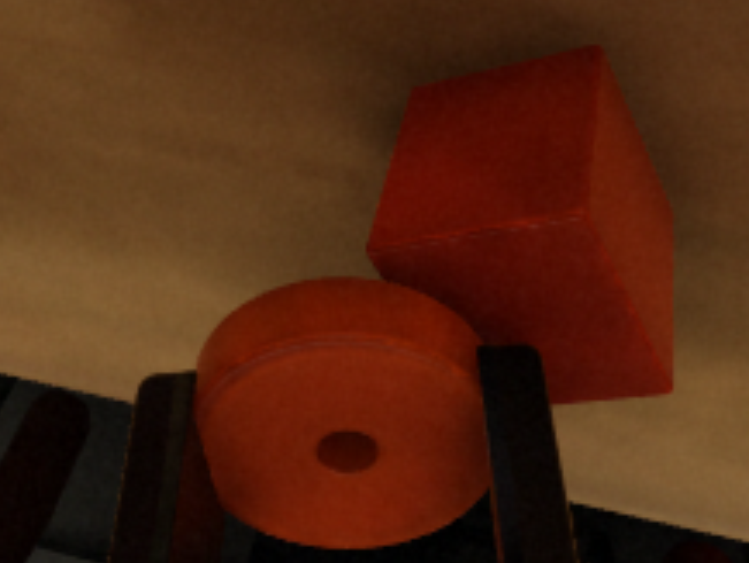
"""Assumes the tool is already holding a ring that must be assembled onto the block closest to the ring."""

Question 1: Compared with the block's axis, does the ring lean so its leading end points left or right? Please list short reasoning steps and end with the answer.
Leading end at [344, 386]
10 mm back along its center line: [343, 451]
If it were straight, that would be at [324, 456]
The difference has a component of 18.4 px right
At about 8.61 px/mm, that's 18.4 / 8.61 = 2.1 mm
Its back end leans asin(2.1 / 10) = 12° that way, so its leading end points left
Answer: left
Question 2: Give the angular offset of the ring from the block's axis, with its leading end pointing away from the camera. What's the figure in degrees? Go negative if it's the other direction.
8
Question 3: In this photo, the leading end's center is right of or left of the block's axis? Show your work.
Leading end at [344, 386], block at [519, 325]
Gap along the axis ≈ 8.6 mm
Pushed straight on, it lands at [359, 332]
Its miss has a component of 154.8 px left
Scale that way ≈ 8.06 px/mm
Offset = 154.8 / 8.06 = 19.2 mm
Answer: left
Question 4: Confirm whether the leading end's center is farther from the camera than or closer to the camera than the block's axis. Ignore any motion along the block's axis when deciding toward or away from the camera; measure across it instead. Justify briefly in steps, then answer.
Leading end at [344, 386], block at [519, 325]
Gap along the axis ≈ 8.6 mm
Pushed straight on, it lands at [359, 332]
Its miss has a component of 44.4 px farther from the camera
Scale that way ≈ 5.05 px/mm
Offset = 44.4 / 5.05 = 8.8 mm
Answer: farther
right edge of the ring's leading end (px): [492, 400]
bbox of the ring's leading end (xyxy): [194, 273, 494, 484]
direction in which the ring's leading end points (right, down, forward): [0.03, -0.52, 0.85]
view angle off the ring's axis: 47 deg
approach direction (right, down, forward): [0.26, -0.61, 0.75]
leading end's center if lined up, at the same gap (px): [510, 383]
